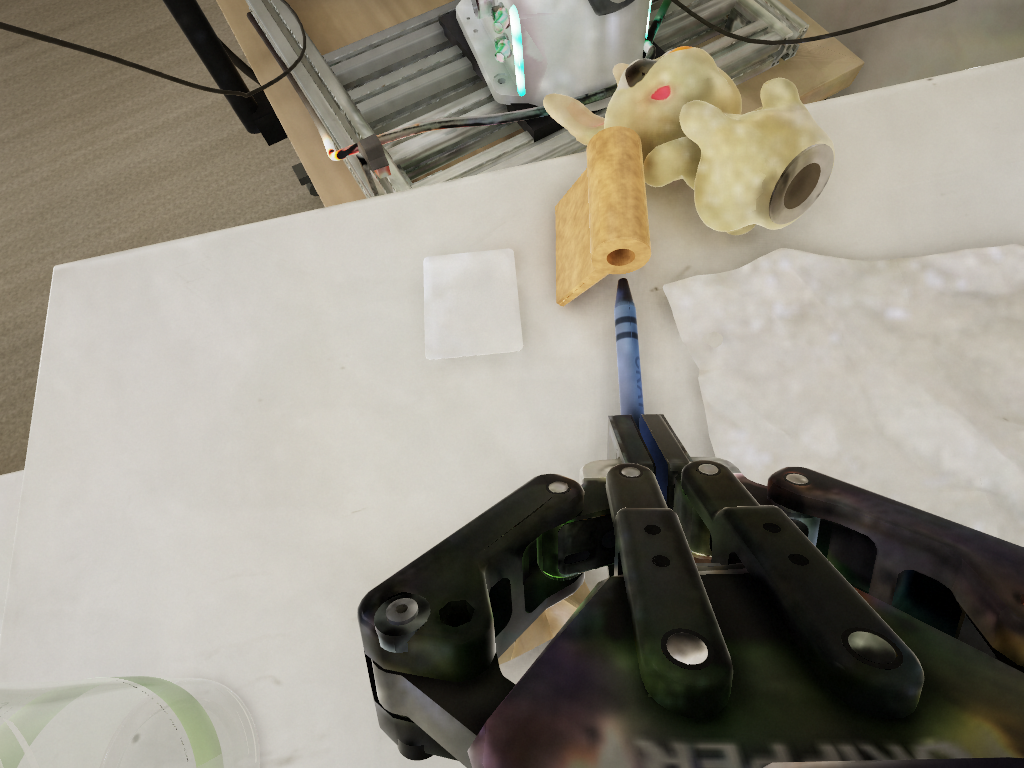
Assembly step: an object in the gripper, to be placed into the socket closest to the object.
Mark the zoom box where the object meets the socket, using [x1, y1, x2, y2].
[570, 220, 710, 360]
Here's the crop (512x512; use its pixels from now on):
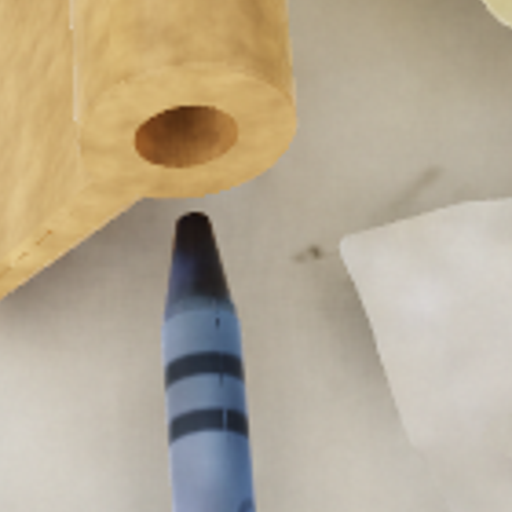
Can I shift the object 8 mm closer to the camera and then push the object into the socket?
Not yet. Swing the object's tail end 3 deg closer to the camera, pivoting on its leading end. Then make that move, and push it straight in.
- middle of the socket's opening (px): (185, 137)
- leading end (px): (192, 218)
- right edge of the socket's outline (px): (239, 131)
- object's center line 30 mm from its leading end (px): (212, 489)
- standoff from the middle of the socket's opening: 4 mm
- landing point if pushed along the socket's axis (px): (190, 185)
